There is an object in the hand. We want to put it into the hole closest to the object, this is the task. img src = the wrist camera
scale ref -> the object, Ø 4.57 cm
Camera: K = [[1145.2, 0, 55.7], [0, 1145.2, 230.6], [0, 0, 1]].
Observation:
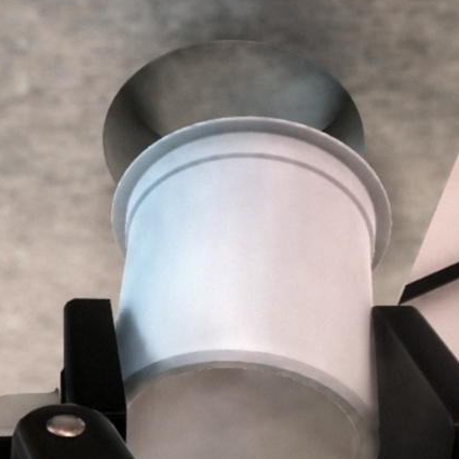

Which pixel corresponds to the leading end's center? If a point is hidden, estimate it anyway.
(248, 221)
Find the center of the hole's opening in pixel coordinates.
(230, 148)
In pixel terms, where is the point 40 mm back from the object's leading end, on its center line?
(238, 411)
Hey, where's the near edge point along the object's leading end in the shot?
(255, 111)
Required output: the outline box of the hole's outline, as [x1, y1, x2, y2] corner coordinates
[102, 40, 364, 241]
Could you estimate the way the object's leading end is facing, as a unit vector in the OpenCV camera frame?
[0.15, -0.68, 0.71]
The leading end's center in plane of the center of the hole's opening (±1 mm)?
no
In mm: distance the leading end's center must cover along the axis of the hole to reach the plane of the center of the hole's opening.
19.4 mm
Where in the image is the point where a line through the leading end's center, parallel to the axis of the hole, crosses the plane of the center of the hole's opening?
(251, 147)
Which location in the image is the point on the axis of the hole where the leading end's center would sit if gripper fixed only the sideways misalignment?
(226, 221)
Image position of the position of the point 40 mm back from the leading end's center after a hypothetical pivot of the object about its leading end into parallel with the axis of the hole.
(240, 411)
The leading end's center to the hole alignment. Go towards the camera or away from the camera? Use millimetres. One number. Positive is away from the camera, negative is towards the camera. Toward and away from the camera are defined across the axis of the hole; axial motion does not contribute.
0.4
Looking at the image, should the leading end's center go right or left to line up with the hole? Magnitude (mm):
left, 3.7 mm
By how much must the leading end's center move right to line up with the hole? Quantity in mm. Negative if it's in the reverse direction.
-3.7
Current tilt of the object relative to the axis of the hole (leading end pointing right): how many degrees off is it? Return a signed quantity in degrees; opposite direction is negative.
0
